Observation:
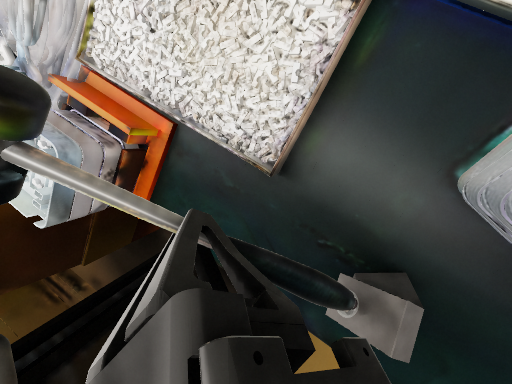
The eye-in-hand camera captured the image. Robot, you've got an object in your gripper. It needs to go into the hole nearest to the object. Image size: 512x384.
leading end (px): [353, 303]
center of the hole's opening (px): [346, 303]
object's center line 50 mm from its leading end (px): [314, 286]
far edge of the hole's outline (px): [337, 299]
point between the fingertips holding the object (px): [194, 219]
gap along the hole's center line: 10.6 mm
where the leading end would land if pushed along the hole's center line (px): [360, 306]
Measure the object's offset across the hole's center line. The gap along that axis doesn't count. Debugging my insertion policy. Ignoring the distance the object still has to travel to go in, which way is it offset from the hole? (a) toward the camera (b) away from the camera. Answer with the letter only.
a
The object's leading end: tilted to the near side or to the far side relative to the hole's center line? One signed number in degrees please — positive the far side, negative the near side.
-1
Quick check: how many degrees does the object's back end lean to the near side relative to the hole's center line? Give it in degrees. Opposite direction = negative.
-1
